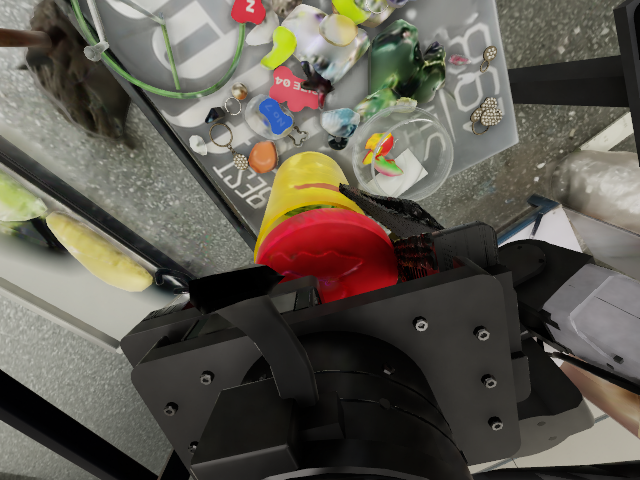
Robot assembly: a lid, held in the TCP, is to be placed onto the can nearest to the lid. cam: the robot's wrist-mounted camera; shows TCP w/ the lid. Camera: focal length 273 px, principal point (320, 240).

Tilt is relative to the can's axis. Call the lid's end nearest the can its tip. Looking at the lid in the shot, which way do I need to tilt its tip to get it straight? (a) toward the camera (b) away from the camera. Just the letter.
b
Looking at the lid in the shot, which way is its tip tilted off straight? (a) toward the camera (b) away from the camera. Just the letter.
a
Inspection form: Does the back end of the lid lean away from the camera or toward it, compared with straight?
The back end leans 8° away from the camera.
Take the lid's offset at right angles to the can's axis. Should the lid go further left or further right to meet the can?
left
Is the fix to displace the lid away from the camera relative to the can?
No
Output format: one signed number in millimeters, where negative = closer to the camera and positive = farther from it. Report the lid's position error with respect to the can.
2
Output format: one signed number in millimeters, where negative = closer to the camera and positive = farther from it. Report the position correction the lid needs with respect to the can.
-2
